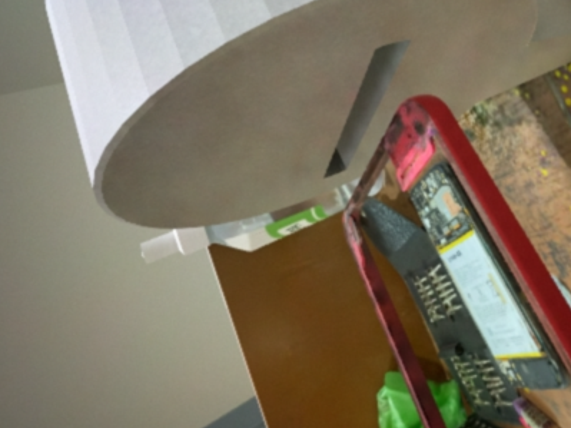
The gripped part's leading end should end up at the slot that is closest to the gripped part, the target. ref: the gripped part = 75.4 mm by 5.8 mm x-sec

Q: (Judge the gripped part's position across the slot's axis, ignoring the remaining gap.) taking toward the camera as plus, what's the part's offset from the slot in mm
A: -3.2 mm
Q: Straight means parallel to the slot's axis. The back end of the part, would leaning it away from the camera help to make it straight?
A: Yes
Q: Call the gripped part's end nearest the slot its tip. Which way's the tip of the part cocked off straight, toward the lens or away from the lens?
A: Away
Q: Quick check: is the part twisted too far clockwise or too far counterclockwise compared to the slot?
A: clockwise
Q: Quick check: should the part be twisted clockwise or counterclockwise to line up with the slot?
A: counterclockwise
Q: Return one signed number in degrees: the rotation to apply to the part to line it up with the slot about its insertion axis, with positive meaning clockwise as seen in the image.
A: -5
